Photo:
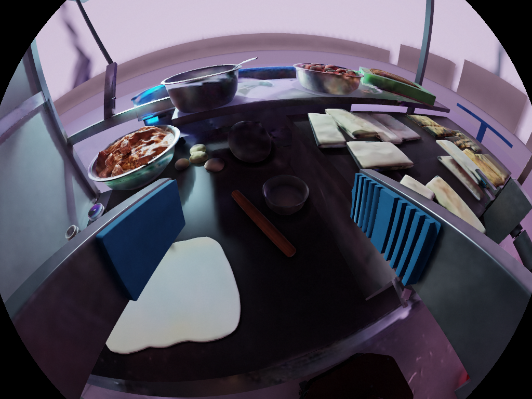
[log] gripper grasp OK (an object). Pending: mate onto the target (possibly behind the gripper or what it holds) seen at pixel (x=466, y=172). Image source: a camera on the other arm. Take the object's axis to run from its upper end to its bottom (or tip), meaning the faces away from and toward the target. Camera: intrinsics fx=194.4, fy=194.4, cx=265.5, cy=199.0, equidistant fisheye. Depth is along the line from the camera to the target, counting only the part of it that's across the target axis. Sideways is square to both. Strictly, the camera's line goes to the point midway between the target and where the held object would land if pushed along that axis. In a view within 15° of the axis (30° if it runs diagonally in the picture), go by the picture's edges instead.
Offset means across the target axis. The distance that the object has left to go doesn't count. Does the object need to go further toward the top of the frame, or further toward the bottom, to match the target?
Further toward the bottom

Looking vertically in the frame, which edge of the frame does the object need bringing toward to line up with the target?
The bottom edge

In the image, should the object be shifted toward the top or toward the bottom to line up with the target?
Toward the bottom
